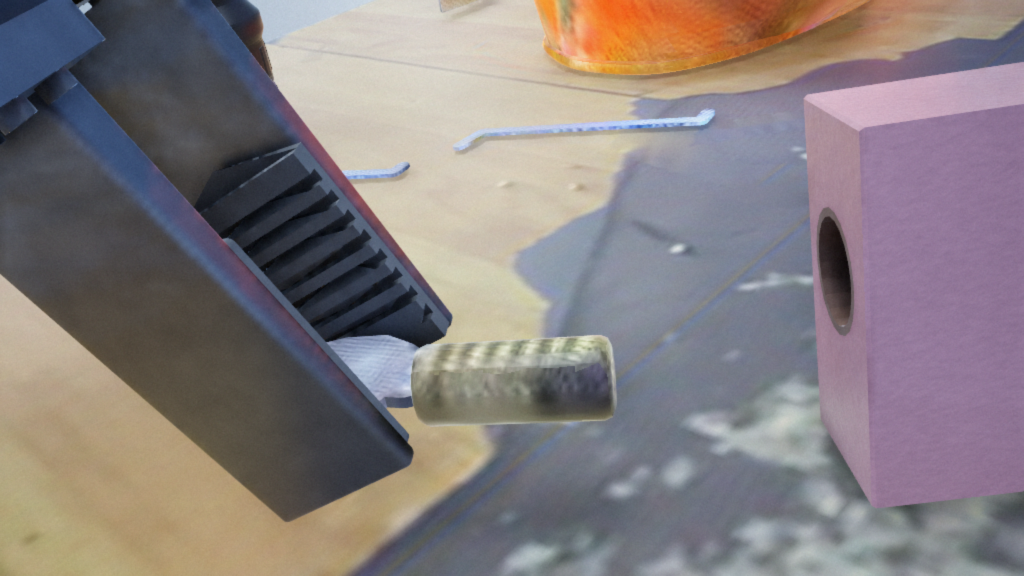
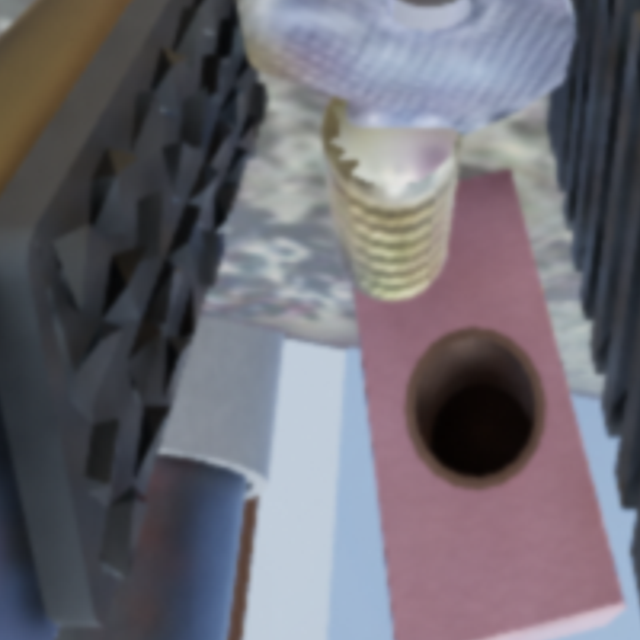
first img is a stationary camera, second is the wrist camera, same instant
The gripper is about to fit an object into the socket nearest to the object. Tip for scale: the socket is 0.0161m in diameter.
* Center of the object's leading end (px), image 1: [614, 377]
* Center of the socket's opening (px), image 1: [834, 271]
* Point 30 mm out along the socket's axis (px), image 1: [627, 299]
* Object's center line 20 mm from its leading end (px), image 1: [480, 383]
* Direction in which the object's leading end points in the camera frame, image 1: [0.98, -0.06, -0.18]
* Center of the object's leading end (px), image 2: [391, 246]
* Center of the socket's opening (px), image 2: [474, 404]
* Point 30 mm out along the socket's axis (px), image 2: [461, 335]
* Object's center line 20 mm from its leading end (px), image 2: [392, 167]
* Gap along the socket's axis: 34 mm
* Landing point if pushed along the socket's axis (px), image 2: [420, 337]
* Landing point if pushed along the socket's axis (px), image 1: [848, 346]
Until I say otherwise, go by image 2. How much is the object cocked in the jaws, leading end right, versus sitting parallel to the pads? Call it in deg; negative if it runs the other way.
-1
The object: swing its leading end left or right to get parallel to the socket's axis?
Right
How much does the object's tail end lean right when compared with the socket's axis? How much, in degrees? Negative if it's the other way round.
7
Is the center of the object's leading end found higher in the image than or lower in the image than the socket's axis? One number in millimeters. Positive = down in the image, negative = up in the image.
-8
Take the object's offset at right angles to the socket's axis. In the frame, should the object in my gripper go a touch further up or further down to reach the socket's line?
down
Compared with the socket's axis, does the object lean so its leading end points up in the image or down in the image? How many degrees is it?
1° up
